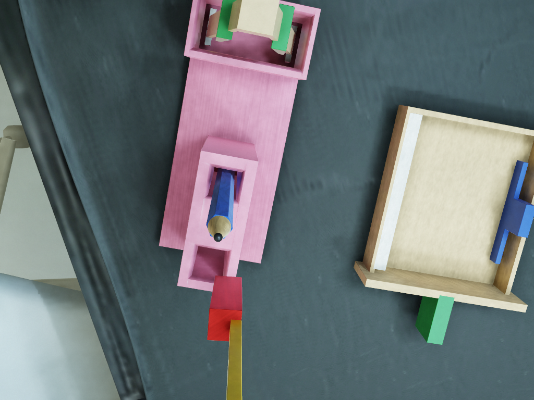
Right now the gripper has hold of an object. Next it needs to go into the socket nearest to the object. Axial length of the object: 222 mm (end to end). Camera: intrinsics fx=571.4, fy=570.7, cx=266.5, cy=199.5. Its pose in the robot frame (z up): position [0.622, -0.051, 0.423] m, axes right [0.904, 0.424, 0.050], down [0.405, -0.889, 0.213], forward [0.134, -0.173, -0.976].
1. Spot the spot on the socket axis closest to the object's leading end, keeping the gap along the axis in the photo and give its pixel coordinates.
x=207, y=280
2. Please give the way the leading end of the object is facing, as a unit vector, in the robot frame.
[0.04, -0.08, -1.00]
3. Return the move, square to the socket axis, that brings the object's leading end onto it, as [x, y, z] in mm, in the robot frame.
[-12.5, 0.4, 0.0]
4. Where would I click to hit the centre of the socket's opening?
x=209, y=264
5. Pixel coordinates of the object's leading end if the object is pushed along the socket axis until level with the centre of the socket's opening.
x=228, y=273
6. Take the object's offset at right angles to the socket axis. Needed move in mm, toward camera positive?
4 mm
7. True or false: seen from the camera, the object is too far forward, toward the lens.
False
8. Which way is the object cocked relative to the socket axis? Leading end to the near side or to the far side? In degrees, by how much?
5 degrees to the far side
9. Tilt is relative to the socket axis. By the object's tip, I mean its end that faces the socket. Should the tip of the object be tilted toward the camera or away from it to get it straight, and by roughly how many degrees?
Toward the camera, 5°
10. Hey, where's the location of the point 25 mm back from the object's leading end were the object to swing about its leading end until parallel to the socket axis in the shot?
x=226, y=307
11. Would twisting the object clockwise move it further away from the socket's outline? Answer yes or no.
No
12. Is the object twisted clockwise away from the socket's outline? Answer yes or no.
No
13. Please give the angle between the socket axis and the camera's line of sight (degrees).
19
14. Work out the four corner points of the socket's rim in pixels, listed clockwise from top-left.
x=194, y=244, x=230, y=250, x=224, y=284, x=188, y=278
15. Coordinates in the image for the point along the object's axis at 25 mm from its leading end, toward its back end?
x=226, y=302
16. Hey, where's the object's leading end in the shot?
x=227, y=289
